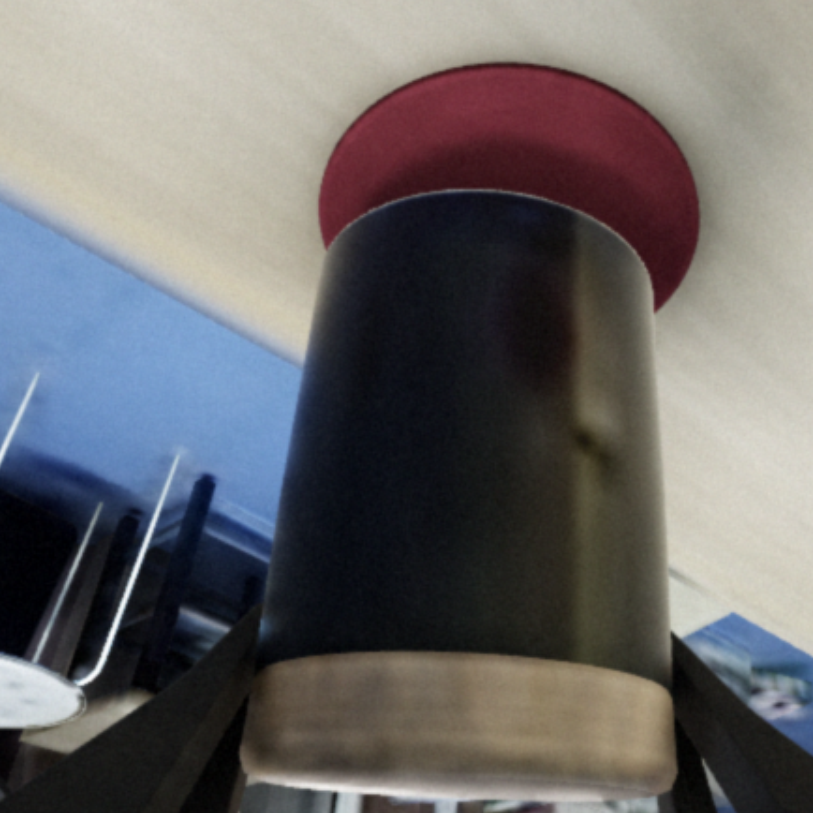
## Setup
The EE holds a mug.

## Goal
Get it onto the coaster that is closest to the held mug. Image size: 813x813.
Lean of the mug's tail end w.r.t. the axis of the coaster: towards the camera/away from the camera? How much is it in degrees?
Away, 12°

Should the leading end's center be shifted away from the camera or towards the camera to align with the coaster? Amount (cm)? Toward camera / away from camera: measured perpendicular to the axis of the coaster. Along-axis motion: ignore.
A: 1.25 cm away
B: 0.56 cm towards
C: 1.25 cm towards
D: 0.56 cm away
B

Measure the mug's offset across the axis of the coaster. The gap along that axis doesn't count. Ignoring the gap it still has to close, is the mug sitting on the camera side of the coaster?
No

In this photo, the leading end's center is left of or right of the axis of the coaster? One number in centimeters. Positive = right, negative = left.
-0.51
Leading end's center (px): [486, 297]
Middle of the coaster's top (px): [510, 238]
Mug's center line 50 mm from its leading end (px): [475, 496]
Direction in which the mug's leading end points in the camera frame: [0.03, -0.86, 0.50]
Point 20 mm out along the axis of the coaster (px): [508, 296]
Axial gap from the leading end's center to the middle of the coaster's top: 1.52 cm
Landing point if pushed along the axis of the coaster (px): [489, 255]
